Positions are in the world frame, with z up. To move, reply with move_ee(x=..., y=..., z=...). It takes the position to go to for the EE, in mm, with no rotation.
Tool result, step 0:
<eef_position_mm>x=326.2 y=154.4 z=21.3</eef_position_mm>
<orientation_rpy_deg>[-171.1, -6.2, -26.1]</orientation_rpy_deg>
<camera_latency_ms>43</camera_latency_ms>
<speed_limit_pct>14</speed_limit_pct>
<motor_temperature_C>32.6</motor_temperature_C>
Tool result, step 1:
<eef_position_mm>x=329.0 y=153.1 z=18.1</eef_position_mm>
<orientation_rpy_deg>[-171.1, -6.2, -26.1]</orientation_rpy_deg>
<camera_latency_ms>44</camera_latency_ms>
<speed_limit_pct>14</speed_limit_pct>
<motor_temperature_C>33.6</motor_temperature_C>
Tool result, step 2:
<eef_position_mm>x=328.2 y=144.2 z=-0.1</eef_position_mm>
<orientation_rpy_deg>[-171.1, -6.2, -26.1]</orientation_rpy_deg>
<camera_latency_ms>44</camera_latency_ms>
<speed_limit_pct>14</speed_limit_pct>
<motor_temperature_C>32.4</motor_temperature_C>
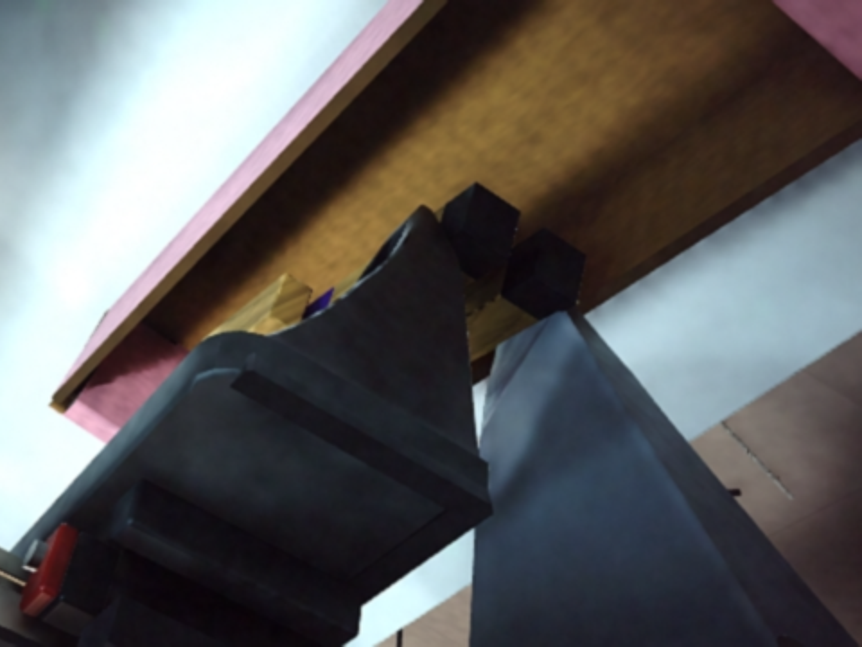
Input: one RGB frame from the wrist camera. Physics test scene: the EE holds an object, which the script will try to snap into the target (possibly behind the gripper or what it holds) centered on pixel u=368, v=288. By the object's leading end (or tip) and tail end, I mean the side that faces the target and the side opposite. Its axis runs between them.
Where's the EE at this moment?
x=328.2 y=144.2 z=-0.1
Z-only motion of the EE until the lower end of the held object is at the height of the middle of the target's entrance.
move_ee(x=328.2, y=144.2, z=-10.3)
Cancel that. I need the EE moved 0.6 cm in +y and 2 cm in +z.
move_ee(x=328.2, y=150.2, z=19.9)
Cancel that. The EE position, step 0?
x=326.2 y=154.4 z=21.3
